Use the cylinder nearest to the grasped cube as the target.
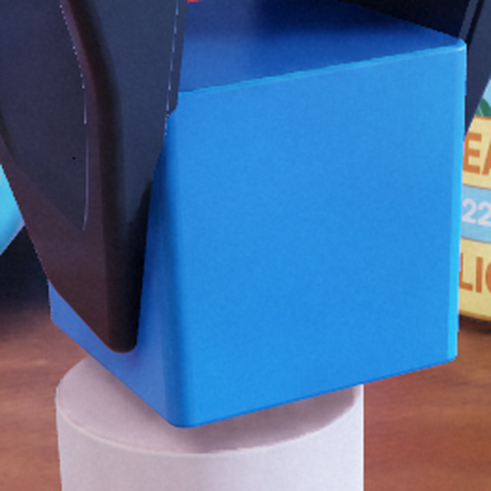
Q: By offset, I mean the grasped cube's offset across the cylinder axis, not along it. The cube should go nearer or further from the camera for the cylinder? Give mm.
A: Nearer, 3.3 mm.

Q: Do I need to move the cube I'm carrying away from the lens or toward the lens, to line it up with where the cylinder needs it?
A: I need to move it toward the lens.

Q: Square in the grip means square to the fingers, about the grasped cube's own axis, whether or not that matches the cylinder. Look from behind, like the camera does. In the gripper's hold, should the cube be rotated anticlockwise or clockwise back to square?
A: It should be rotated anticlockwise by 8.6 degrees.

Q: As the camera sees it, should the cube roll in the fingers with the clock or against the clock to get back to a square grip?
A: against the clock

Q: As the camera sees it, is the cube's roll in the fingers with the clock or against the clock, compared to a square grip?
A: with the clock

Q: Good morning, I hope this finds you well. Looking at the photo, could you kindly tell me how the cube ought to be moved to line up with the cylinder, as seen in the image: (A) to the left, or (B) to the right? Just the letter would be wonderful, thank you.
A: A

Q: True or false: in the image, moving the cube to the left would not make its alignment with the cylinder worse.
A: True

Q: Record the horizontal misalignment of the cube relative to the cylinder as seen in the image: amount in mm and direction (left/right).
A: 3.8 mm right
